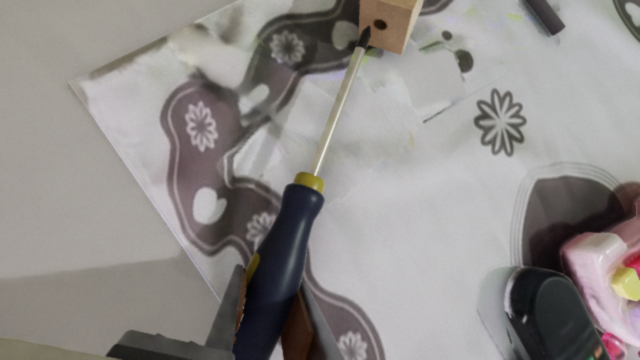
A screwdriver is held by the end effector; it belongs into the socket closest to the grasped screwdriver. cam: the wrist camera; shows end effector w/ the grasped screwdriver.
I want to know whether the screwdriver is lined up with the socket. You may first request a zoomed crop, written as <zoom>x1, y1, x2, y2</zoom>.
<zoom>320, 0, 420, 100</zoom>
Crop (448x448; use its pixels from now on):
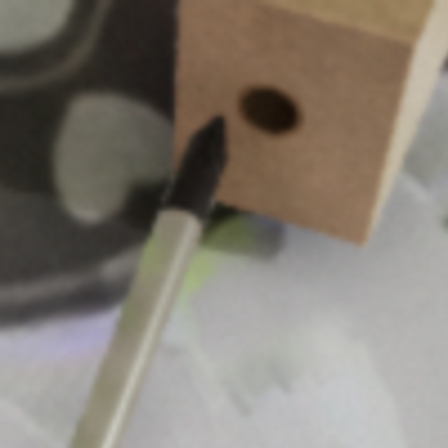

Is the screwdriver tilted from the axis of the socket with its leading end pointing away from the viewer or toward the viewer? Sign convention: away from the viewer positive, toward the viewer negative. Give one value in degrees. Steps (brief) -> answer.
Leading end at (219,118)
30 mm back along its center line: (147,308)
If it were straight, that would be at (135,305)
The difference has a component of 2.1 px toward the viewer
At about 4.09 px/mm, that's 2.1 / 4.09 = 0.5 mm
Its rear end leans asin(0.5 / 30) = 1° that way, so its leading end points away from the viewer
=> 1

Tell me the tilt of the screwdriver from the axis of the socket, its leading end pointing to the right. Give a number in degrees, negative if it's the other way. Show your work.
Leading end at (219,118)
30 mm back along its center line: (147,308)
If it were straight, that would be at (135,305)
The difference has a component of 12.0 px to the right
At about 7.64 px/mm, that's 12.0 / 7.64 = 1.6 mm
Its rear end leans asin(1.6 / 30) = 3° that way, so its leading end points to the left
=> -3

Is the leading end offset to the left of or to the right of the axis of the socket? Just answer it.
Left

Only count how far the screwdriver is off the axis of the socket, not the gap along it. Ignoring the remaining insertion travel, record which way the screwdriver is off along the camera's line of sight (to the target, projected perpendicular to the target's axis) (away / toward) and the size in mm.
Toward, 2.6 mm

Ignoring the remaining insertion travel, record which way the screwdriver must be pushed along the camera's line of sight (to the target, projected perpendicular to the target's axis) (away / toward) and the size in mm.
Away, 2.6 mm
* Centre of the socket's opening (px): (270,111)
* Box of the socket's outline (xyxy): [242, 88, 297, 132]
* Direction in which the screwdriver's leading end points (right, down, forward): [0.35, -0.92, 0.19]
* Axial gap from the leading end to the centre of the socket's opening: 6.4 mm
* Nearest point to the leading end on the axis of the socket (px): (253,149)
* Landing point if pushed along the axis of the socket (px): (237,80)
